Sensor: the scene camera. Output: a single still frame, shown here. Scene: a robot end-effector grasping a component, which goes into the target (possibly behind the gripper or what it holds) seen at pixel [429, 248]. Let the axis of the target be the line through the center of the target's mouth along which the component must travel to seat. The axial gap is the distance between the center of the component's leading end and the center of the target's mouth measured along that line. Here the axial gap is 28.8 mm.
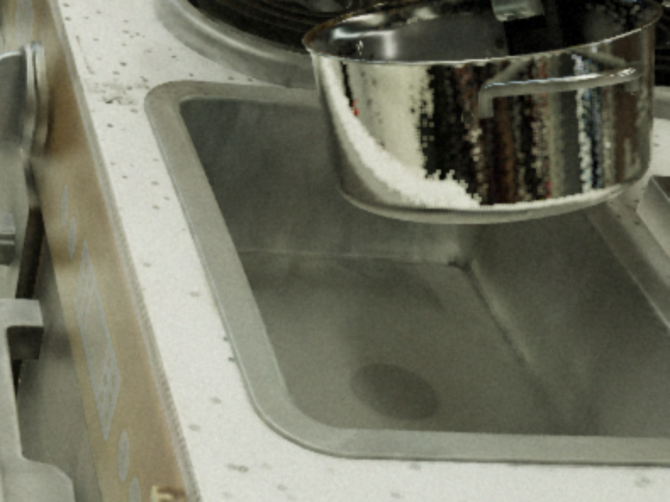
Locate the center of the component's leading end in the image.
[490, 185]
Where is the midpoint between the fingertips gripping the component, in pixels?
[547, 74]
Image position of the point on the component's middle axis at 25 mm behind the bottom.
[486, 121]
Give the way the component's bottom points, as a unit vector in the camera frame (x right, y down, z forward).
[0.12, 0.96, 0.25]
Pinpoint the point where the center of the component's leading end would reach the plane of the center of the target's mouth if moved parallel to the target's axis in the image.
[471, 249]
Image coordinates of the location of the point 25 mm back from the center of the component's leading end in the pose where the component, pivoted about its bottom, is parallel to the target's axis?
[508, 127]
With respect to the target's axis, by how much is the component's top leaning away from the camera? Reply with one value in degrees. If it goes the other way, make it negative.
9.4
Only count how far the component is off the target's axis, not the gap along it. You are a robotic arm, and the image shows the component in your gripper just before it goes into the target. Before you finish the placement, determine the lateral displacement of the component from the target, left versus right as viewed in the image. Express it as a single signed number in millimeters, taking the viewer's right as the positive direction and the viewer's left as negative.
+15.4 mm
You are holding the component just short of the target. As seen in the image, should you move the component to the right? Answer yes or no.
No
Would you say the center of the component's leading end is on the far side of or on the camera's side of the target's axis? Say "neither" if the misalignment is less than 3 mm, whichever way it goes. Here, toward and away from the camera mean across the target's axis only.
far side
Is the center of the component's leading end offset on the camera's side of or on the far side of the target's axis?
far side
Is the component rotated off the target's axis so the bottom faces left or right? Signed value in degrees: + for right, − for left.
19.8
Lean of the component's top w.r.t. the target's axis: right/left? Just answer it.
left
